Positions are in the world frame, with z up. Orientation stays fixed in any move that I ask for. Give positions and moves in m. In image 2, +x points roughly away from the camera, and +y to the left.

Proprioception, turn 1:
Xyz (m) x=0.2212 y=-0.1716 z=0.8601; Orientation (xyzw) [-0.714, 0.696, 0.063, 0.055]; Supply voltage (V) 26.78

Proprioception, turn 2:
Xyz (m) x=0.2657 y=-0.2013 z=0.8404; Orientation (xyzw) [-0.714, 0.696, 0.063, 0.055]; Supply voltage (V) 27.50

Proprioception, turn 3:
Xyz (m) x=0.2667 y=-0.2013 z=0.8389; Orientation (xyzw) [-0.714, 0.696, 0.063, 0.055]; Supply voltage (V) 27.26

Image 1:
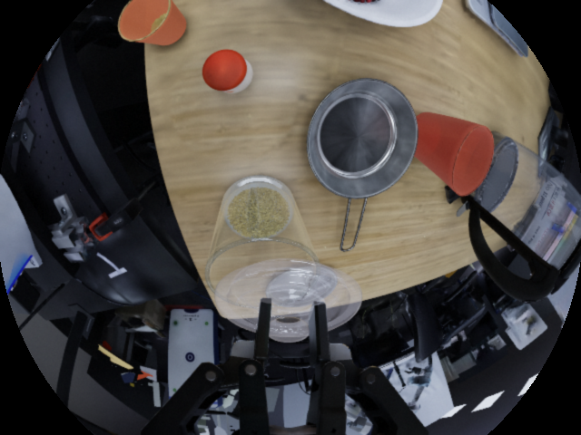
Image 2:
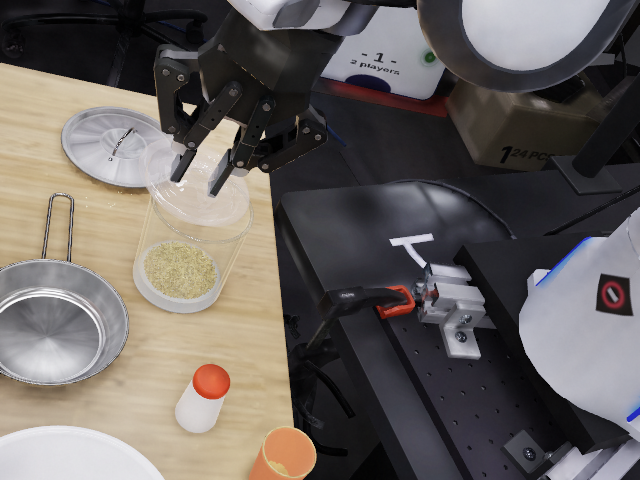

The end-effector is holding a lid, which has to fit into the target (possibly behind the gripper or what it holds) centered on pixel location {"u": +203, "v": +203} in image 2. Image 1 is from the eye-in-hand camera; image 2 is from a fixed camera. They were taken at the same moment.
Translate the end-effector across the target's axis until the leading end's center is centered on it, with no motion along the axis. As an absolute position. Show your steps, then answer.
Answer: Now at x=0.2667 y=-0.2013 z=0.8389
Move by x=0.0082 y=-0.0149 z=0.0000
x: 0.2667 + 0.0082 = 0.2749
y: -0.2013 - 0.0149 = -0.2162
z: 0.8389 + 0.0000 = 0.8389
Answer: x=0.2749 y=-0.2162 z=0.8389

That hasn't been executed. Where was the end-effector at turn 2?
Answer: x=0.2657 y=-0.2013 z=0.8404
